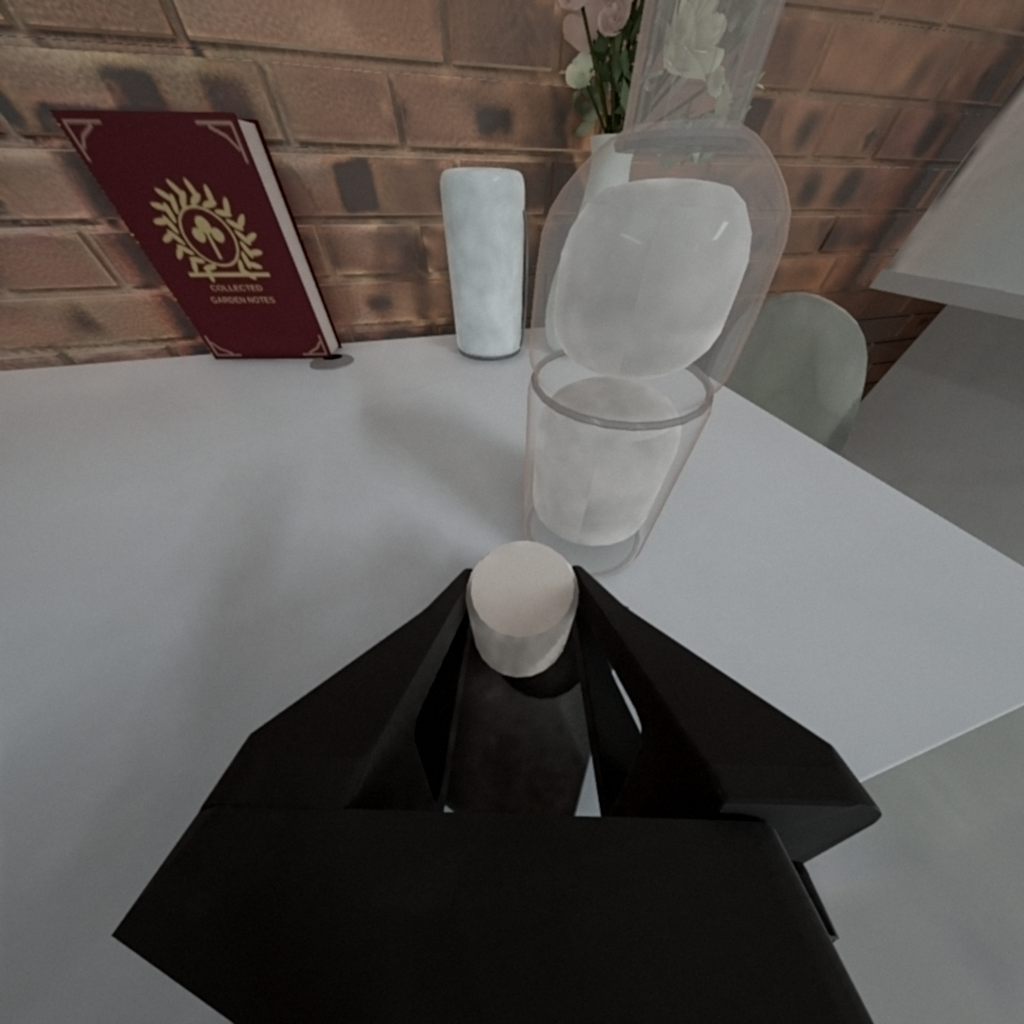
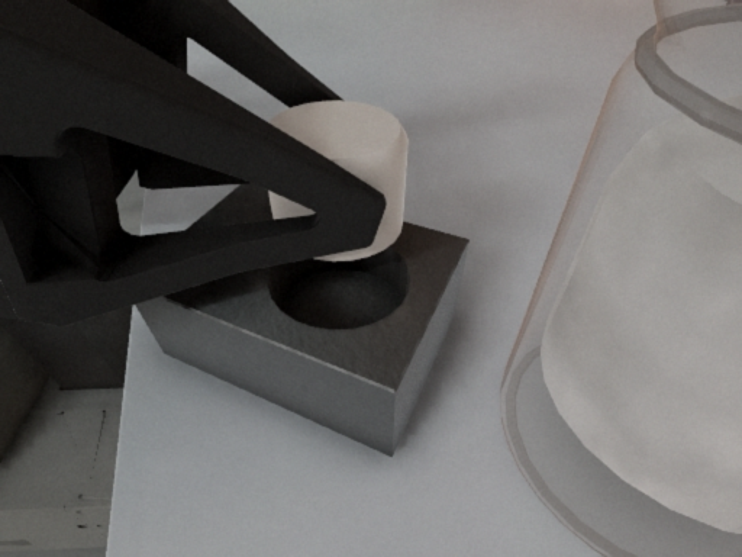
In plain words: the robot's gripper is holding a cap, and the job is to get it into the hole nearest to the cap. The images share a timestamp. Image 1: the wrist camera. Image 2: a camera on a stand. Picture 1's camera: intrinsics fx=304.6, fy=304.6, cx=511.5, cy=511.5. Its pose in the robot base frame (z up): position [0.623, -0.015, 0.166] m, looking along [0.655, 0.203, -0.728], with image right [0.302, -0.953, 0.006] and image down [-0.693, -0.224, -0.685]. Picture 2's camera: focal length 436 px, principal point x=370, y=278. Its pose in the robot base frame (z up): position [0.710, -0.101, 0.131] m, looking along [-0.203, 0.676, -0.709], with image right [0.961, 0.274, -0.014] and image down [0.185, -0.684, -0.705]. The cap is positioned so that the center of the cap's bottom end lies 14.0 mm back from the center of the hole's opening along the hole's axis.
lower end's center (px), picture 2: x=338, y=220
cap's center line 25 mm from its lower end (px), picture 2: x=332, y=141
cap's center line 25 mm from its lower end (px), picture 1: x=522, y=590
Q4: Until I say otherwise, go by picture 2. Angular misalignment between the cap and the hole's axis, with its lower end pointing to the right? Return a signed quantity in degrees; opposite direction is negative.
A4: -0.1
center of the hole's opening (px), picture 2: x=338, y=275
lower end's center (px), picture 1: x=521, y=623
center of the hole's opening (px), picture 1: x=542, y=639
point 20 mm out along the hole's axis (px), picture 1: x=546, y=618
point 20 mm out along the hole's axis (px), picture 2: x=334, y=223
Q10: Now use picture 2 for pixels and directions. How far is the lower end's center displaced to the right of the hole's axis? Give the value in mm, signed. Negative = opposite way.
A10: +1.4
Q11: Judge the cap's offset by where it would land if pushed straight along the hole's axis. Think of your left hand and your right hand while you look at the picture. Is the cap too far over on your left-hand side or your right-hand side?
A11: It's too far over on the right-hand side.
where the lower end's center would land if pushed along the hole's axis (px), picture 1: x=520, y=637
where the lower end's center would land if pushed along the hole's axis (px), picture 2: x=341, y=255
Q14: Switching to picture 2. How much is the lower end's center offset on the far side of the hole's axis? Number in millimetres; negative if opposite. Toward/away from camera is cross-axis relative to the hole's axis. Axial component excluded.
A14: +9.0
